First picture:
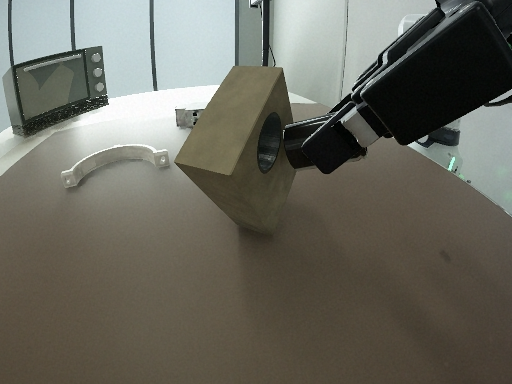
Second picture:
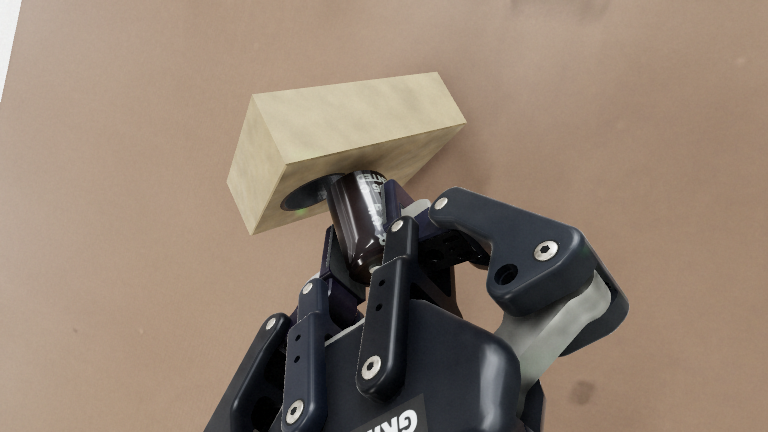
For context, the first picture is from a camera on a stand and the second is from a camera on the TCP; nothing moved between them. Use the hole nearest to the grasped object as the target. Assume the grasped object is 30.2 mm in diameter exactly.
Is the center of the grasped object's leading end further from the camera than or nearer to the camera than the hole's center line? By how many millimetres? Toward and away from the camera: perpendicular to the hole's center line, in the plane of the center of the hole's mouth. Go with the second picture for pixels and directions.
nearer, 0.4 mm
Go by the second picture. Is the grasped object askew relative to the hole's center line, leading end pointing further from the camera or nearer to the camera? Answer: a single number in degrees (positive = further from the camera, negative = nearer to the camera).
+23
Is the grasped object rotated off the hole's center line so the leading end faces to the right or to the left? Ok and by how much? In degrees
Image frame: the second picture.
right, 7°
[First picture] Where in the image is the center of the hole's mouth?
[270, 143]
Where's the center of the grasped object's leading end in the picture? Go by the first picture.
[293, 147]
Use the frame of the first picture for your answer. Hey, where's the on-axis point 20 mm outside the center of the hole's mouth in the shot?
[304, 149]
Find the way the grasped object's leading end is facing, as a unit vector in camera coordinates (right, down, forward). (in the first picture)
[-0.85, 0.14, 0.51]
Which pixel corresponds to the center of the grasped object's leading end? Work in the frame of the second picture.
[357, 191]
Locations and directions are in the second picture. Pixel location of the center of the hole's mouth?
[315, 192]
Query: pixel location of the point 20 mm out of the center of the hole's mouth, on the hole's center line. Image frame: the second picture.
[333, 229]
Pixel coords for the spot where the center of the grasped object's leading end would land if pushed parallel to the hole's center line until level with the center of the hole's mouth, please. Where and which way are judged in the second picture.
[349, 175]
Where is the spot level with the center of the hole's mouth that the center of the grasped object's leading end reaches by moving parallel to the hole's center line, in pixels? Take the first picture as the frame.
[280, 145]
